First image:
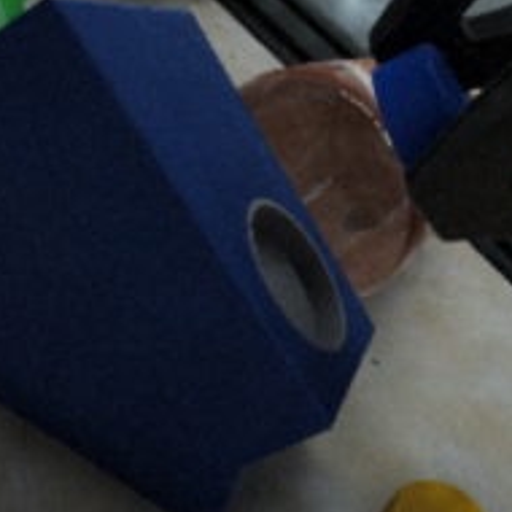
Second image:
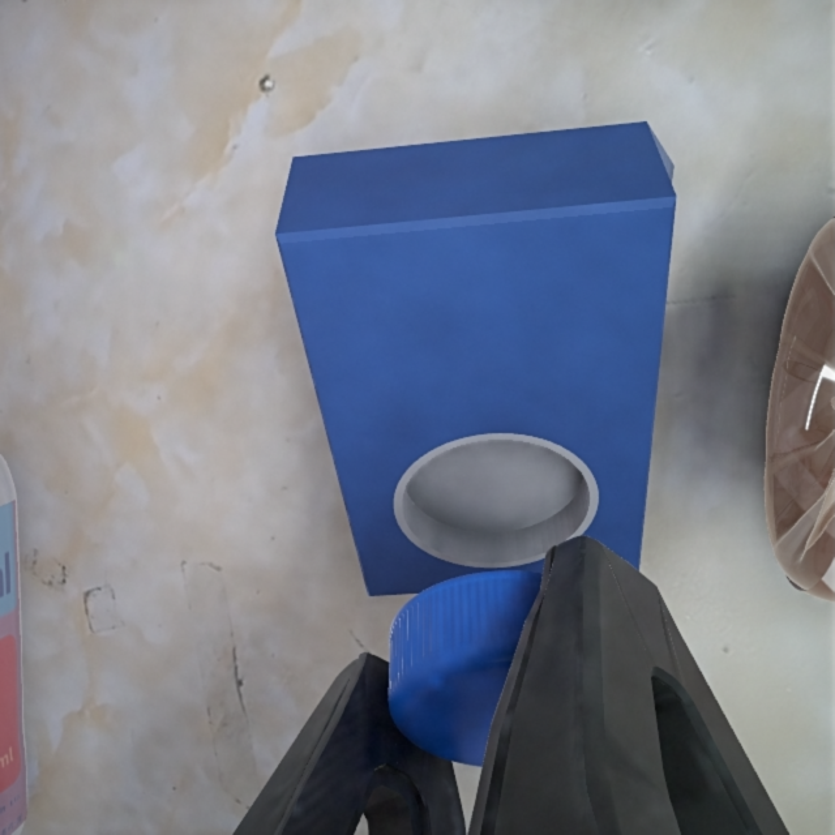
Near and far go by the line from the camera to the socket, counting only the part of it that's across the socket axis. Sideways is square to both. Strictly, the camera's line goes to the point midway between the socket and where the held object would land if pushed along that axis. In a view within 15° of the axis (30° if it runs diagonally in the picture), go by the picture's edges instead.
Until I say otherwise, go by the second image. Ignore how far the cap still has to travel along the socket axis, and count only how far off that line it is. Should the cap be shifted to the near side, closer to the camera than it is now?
No
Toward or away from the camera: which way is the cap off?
Toward the camera
